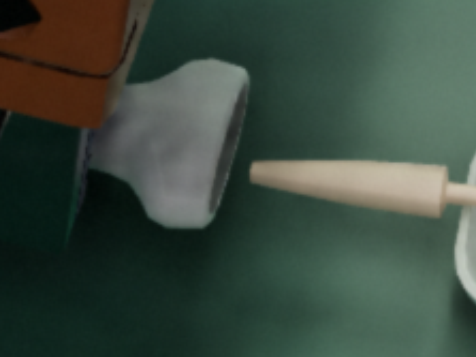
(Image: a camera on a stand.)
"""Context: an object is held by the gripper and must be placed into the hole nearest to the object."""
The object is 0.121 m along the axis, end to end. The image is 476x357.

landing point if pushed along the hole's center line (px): x=218, y=166

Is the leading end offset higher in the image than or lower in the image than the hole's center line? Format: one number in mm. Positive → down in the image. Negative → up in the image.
2.7

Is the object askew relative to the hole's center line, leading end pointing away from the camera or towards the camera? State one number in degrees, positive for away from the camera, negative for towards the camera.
3
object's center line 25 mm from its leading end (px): x=447, y=192

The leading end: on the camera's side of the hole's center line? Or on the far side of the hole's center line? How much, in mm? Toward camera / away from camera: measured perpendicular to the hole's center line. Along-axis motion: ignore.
camera's side, 5.8 mm
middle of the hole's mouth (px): x=227, y=146
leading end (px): x=252, y=172
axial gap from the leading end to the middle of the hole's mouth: 4.4 mm
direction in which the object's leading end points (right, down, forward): [-0.99, -0.10, 0.03]

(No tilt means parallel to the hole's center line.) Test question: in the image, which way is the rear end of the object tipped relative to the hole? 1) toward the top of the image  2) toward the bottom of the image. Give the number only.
1

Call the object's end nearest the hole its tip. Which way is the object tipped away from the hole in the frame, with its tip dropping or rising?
dropping
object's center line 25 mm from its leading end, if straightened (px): x=446, y=203
